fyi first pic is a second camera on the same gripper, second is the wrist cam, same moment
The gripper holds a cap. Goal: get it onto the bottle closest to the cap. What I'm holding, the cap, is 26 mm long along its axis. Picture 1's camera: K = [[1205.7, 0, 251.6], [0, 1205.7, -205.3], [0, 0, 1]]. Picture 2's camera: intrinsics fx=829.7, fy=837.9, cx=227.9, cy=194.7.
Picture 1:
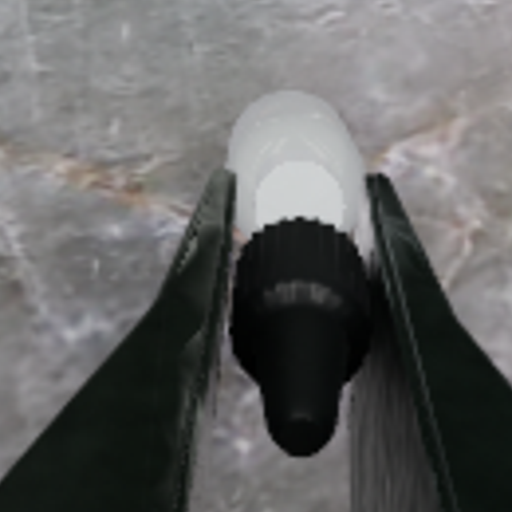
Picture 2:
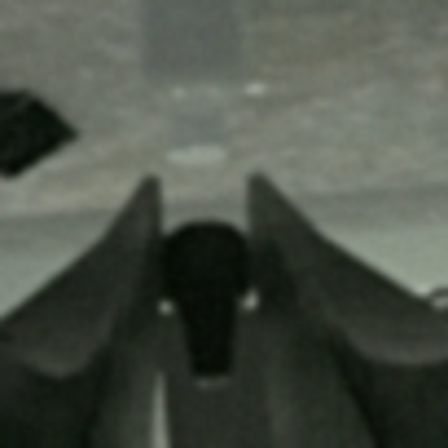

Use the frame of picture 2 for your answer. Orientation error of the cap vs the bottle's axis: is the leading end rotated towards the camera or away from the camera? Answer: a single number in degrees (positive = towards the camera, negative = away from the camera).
-20
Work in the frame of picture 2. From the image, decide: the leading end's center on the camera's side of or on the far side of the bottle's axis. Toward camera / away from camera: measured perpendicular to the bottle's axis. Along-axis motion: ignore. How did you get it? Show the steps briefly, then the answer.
Leading end at (204, 241), bottle at (198, 156)
Gap along the axis ≈ 16.4 mm
Pushed straight on, it lands at (199, 150)
Its miss has a component of 6.1 px towards the camera
Scale that way ≈ 1.47 px/mm
Offset = 6.1 / 1.47 = 4.1 mm
So: camera's side
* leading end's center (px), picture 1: (300, 274)
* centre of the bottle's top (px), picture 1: (299, 207)
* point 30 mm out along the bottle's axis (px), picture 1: (310, 268)
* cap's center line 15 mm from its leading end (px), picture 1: (300, 363)
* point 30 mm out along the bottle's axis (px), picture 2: (206, 321)
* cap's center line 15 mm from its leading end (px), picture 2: (208, 320)
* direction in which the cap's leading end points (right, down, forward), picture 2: [-0.07, -0.84, 0.54]
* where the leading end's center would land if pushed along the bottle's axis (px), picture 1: (295, 240)
